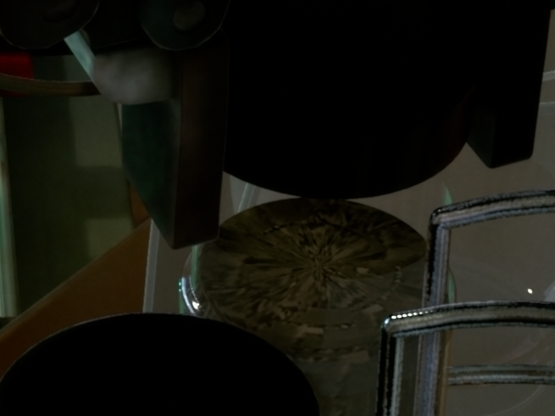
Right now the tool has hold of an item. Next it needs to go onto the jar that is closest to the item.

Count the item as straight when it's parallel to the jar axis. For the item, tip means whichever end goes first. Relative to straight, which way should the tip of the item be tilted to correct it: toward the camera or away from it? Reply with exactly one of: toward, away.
toward
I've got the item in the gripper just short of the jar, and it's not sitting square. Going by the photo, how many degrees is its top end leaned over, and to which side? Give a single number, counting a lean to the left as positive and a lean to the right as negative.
-3°
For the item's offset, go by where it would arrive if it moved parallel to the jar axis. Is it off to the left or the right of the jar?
left
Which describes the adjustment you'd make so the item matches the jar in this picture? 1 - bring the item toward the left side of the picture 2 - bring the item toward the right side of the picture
2
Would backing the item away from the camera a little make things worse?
Yes
